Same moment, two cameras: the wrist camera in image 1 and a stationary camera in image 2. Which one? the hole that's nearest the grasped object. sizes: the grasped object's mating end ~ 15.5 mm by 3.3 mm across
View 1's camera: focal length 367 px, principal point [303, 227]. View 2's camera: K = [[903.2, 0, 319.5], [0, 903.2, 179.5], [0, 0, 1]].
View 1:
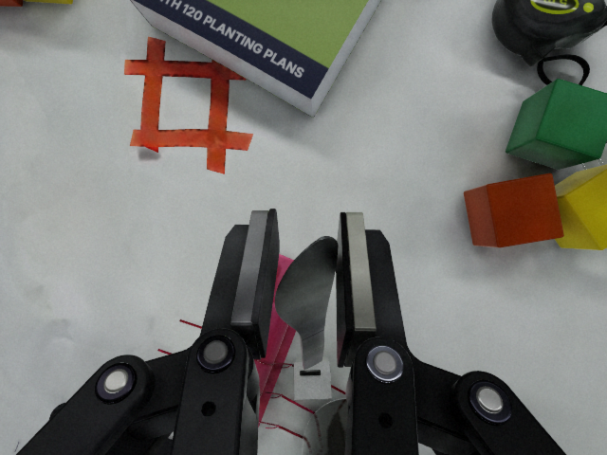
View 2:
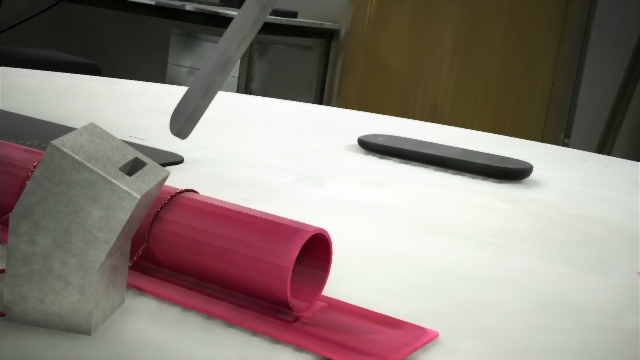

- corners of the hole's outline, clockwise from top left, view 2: [117, 169], [136, 156], [148, 164], [130, 177]
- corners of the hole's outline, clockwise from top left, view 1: [299, 370], [320, 369], [320, 375], [299, 376]
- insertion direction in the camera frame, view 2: [-0.53, 0.81, 0.26]
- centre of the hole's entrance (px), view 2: [133, 166]
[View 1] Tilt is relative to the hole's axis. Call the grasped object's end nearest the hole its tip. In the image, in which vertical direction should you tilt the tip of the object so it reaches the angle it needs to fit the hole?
Up
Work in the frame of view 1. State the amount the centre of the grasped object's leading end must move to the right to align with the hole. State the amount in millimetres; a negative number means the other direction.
-2.0
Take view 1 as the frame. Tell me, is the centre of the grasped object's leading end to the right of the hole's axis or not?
yes
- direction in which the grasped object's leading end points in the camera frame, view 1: [0.03, 0.46, 0.89]
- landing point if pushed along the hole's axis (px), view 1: [312, 365]
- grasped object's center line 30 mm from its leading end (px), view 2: [234, 40]
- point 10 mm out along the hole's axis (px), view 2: [150, 136]
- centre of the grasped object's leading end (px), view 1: [312, 363]
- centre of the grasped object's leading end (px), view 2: [174, 132]
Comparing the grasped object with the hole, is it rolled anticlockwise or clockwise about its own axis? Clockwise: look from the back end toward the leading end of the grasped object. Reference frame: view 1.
anticlockwise
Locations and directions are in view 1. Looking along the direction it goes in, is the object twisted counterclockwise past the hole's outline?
Yes.
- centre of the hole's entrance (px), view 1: [310, 372]
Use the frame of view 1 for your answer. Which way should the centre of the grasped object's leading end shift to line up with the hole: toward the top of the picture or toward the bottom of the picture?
down
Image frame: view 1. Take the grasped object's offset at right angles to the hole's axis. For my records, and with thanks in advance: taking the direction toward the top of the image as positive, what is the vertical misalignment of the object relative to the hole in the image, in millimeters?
+5.5 mm
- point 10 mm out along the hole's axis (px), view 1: [310, 371]
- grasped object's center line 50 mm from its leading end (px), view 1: [311, 353]
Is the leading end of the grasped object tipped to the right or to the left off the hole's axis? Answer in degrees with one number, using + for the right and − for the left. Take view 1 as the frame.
+1
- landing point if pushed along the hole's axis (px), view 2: [147, 178]
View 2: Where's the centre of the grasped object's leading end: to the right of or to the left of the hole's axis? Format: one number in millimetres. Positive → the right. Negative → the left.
+5.0
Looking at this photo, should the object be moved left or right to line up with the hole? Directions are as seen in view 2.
It should be moved left.
